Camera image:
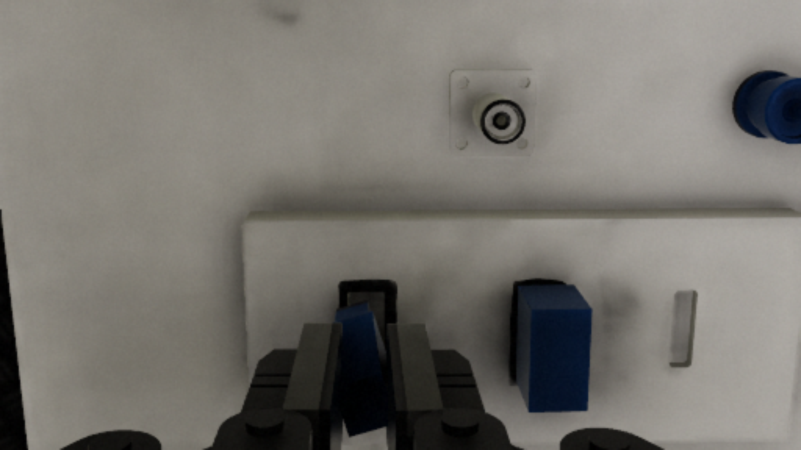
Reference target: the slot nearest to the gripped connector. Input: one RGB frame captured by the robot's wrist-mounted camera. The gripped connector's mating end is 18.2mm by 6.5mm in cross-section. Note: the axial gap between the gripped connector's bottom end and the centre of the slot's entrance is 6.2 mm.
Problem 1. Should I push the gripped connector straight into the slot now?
No. Turn the gripped connector 17° clockwise, as seen from its back end. Then guide it straight in.
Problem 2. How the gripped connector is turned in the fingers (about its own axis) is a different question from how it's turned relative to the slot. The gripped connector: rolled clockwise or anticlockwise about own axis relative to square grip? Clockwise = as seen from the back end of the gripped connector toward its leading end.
Anticlockwise
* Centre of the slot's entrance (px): (366, 336)
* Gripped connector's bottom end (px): (365, 345)
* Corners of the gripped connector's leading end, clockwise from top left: (335, 309), (367, 299), (394, 380), (363, 389)
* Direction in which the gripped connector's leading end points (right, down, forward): [-0.04, -0.27, 0.96]
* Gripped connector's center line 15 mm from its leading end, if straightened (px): (364, 376)
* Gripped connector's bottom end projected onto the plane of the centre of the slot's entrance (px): (365, 334)
